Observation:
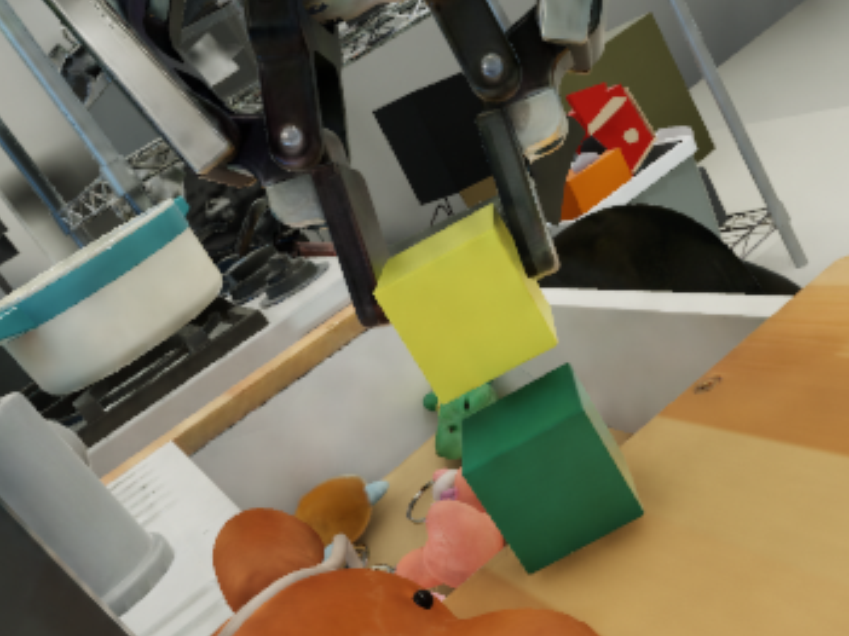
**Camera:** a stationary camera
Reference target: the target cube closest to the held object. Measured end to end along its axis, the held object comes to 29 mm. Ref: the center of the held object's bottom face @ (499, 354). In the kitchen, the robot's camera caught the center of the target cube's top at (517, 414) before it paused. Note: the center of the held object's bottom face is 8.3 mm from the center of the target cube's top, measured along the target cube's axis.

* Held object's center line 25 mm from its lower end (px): (445, 262)
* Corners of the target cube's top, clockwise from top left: (459, 419), (568, 359), (583, 408), (460, 475)
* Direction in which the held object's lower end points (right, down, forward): [0.46, 0.82, 0.34]
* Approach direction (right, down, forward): [0.48, 0.80, 0.36]
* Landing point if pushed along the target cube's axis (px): (517, 383)
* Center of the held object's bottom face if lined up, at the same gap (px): (498, 383)
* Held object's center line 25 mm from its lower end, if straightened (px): (444, 263)
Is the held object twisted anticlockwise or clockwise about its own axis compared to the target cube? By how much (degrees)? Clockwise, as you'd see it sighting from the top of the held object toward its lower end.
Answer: Clockwise, 1°
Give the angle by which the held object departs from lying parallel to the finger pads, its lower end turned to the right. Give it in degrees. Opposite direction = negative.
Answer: 9
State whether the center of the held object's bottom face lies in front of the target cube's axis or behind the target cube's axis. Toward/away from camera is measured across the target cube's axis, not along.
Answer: Behind
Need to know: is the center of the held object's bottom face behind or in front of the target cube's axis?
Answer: Behind
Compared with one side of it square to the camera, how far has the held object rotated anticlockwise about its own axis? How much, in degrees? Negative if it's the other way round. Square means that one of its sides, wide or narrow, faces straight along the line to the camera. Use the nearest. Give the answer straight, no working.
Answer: -9
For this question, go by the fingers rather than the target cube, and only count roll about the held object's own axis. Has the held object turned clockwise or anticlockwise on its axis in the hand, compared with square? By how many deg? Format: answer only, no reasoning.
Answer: Anticlockwise, 2°
